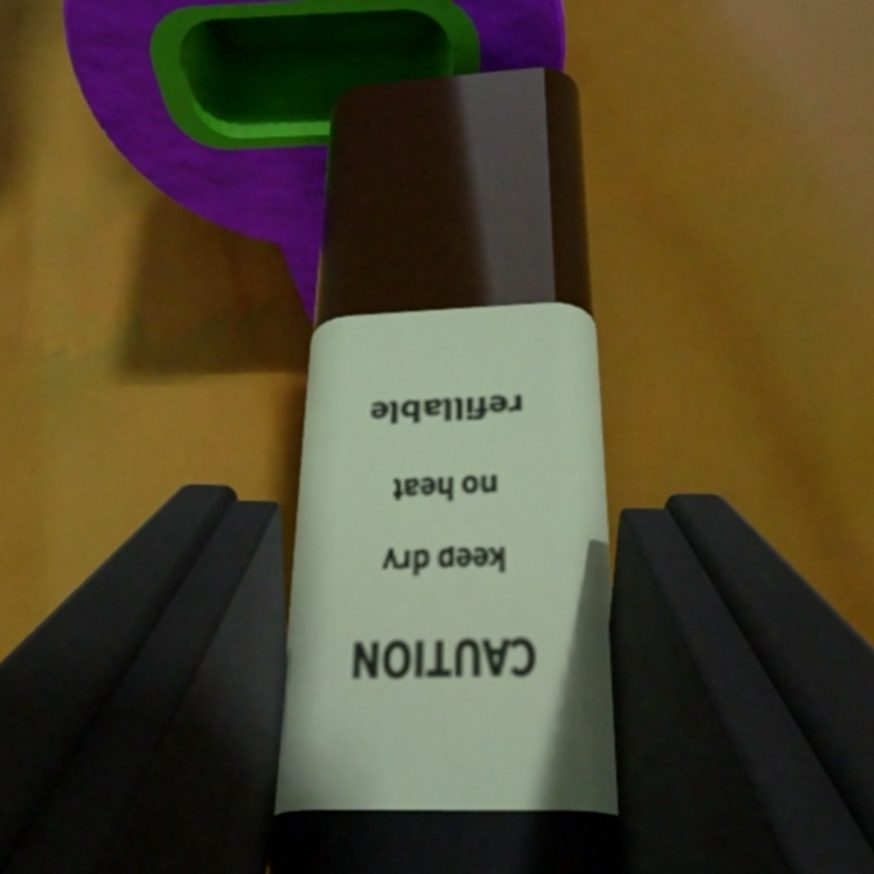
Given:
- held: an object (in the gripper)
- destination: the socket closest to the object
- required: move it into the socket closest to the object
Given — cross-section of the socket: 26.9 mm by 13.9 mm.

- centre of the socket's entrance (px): (318, 78)
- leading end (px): (455, 123)
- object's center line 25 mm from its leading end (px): (453, 332)
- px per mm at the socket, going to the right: 10.0
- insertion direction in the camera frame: [0.01, -0.91, 0.42]
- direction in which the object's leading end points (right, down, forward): [0.03, -0.91, 0.41]
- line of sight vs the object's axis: 42°
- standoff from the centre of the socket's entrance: 6 mm
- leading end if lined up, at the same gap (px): (315, 124)
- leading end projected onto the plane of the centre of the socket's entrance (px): (454, 77)
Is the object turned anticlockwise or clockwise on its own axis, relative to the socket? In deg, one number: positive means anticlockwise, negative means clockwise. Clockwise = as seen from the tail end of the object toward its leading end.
5
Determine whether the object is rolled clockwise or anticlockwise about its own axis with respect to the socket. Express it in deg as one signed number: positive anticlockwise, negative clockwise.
5
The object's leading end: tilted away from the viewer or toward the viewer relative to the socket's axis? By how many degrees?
1° toward
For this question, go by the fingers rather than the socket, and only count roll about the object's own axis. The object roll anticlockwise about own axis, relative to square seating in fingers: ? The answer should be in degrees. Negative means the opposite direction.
6
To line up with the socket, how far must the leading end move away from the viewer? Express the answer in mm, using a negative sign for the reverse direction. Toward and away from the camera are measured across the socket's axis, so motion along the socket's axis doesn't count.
1
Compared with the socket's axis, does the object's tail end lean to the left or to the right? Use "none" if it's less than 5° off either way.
none
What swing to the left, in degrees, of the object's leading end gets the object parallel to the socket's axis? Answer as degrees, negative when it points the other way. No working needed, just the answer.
1
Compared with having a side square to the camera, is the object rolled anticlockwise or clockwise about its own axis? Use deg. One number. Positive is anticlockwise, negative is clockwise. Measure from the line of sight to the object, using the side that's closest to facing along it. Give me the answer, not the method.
6
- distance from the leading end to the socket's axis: 14 mm
